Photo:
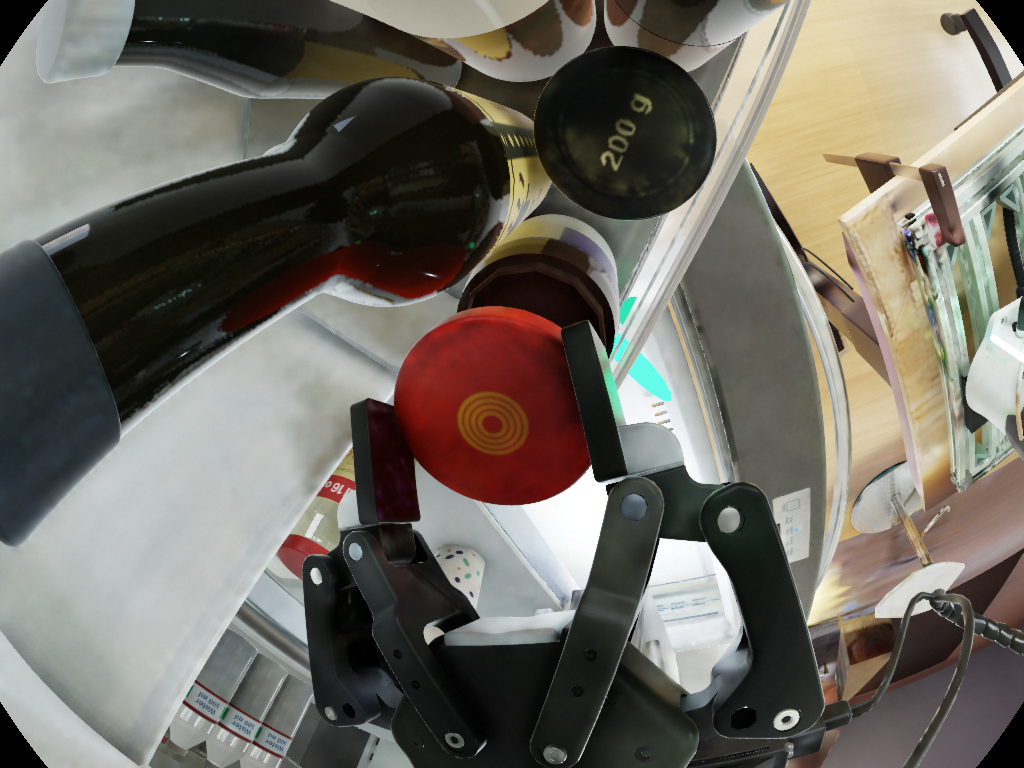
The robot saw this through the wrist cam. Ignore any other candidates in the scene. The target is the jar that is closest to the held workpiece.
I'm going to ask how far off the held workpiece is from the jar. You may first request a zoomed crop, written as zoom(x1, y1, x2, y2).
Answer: zoom(280, 200, 650, 570)
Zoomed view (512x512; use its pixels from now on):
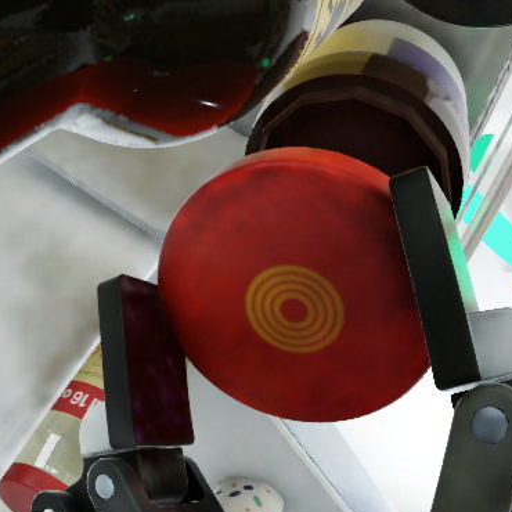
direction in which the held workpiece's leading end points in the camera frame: [0.19, -0.42, 0.89]
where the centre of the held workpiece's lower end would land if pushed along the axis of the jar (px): [338, 210]
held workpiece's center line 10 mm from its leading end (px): [295, 308]
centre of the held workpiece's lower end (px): [305, 286]
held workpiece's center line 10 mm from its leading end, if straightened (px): [293, 312]
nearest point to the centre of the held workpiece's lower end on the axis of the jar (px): [314, 267]

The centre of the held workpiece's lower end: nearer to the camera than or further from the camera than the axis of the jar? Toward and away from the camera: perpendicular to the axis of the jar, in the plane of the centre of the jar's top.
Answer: further

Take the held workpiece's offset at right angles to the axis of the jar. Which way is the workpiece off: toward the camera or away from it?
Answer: Away from the camera, 5.6 mm.
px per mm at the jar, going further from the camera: 3.2
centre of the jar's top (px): [345, 193]

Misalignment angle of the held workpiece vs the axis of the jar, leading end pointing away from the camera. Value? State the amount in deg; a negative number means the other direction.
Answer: 7
